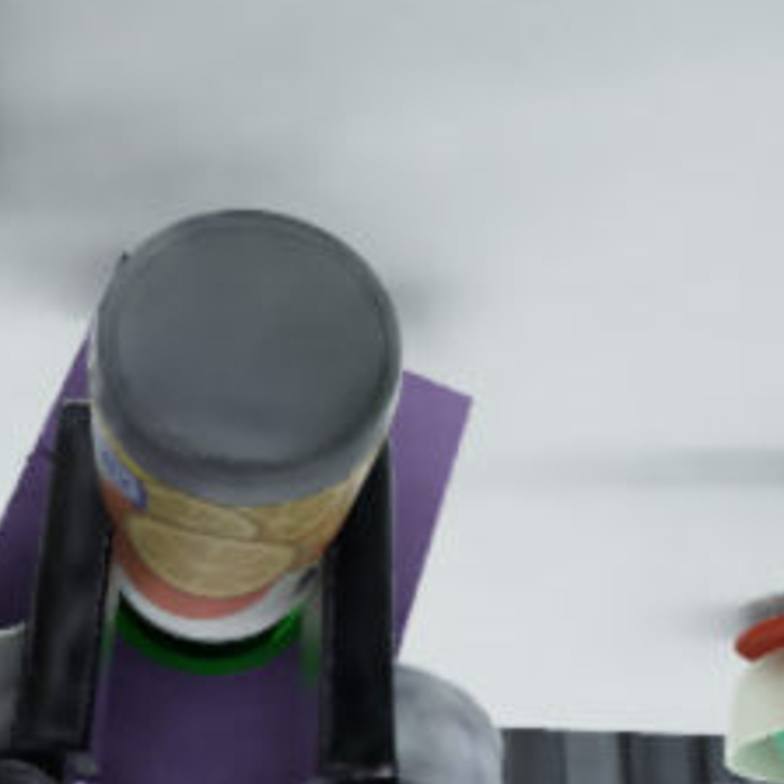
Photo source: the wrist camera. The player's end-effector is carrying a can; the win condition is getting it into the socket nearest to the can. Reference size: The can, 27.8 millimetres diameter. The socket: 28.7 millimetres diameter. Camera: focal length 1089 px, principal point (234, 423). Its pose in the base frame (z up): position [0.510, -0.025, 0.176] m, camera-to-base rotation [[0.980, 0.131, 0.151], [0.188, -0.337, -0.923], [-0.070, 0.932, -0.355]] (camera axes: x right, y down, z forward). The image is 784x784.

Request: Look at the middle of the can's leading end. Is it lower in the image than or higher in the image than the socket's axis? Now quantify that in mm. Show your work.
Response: Leading end at (212, 538), socket at (210, 549)
Gap along the axis ≈ 6.4 mm
Pushed straight in, it lands at (204, 549)
Its miss has a component of 0.4 px toward the bottom of the picture
Scale that way ≈ 7.43 px/mm
Offset = 0.4 / 7.43 = 0.1 mm
=> 0.1 mm lower
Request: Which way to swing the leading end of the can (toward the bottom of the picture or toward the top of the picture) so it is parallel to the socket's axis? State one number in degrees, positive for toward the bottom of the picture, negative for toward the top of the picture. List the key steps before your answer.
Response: Leading end at (212, 538)
50 mm back along its center line: (251, 337)
If it were straight, that would be at (313, 395)
The difference has a component of 55.4 px toward the top of the picture
At about 10.89 px/mm, that's 55.4 / 10.89 = 5.1 mm
Its tail end leans asin(5.1 / 50) = 6° that way, so its leading end points toward the bottom of the picture
=> -6
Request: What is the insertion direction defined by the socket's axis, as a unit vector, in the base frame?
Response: [0.00, -1.00, 0.00]
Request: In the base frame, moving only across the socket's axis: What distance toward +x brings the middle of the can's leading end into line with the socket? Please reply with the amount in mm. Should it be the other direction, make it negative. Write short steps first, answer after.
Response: Move to the right ≈ 0.7 mm, along [1.00, 0.00, -0.07]
Move toward the bottom of the picture ≈ -0.1 mm, along [0.07, 0.00, 1.00]
x: 0.7 × 1.0 + -0.1 × 0.07 = 0.7 mm
=> +0.7
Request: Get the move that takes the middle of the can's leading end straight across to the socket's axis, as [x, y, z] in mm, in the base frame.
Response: [0.7, 0.0, -0.1]
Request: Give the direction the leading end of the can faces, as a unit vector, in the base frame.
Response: [0.11, -0.99, 0.09]
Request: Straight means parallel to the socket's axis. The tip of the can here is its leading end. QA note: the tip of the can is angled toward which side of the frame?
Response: Right
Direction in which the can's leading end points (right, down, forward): [-0.08, 0.44, 0.90]
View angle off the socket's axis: 16°
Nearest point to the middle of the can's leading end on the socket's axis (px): (218, 538)
